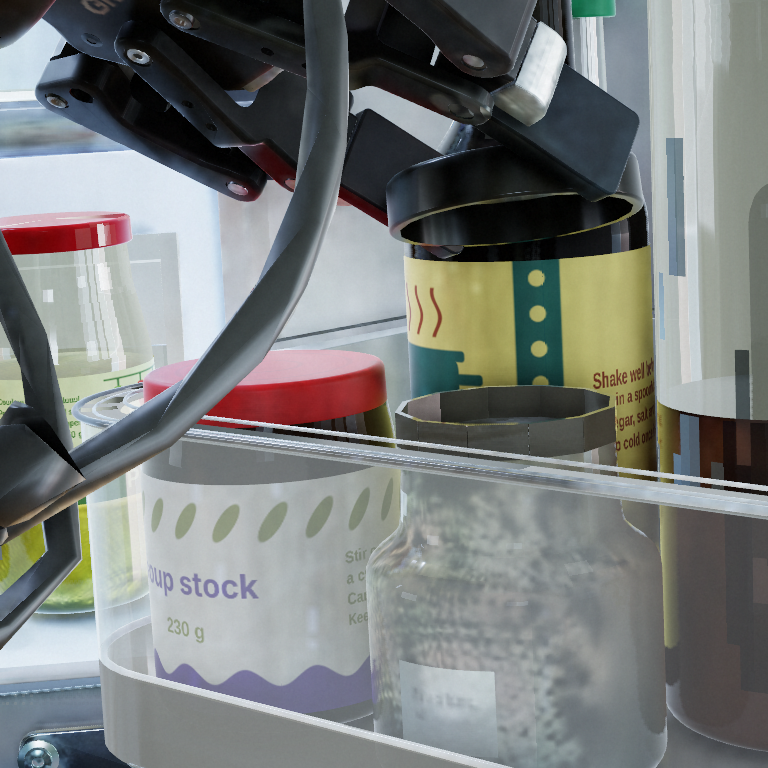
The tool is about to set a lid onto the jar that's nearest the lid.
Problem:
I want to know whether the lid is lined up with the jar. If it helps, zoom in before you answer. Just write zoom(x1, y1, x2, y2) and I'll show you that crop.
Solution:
zoom(318, 60, 768, 510)
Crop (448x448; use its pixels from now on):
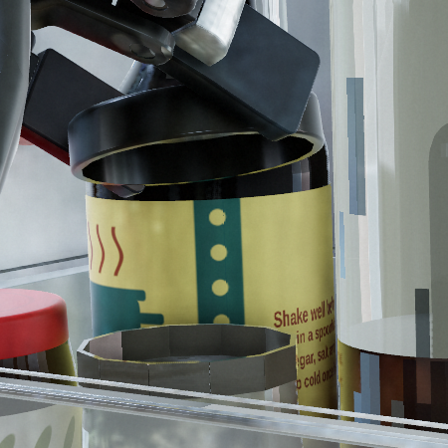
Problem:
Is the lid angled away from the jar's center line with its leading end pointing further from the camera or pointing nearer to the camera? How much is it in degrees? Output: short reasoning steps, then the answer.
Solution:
If it were straight, the lid would be seen about 85° from end-on
It's seen about 101° from end-on
Its back end leans 101 - 85 = 16° further from the camera, so its leading end points nearer to the camera
So: 16° nearer
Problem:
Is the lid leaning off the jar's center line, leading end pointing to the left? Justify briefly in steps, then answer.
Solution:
Leading end at (197, 160)
10 mm back along its center line: (192, 118)
If it were straight, that would be at (195, 117)
The difference has a component of 3.2 px to the left
At about 4.33 px/mm, that's 3.2 / 4.33 = 0.7 mm
Its back end leans asin(0.7 / 10) = 4° that way, so its leading end points to the right
So: No
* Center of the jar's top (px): (187, 341)
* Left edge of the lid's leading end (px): (71, 174)
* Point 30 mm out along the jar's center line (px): (183, 214)
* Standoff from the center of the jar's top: 42.5 mm
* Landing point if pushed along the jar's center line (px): (203, 340)
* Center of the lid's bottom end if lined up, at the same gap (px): (181, 161)
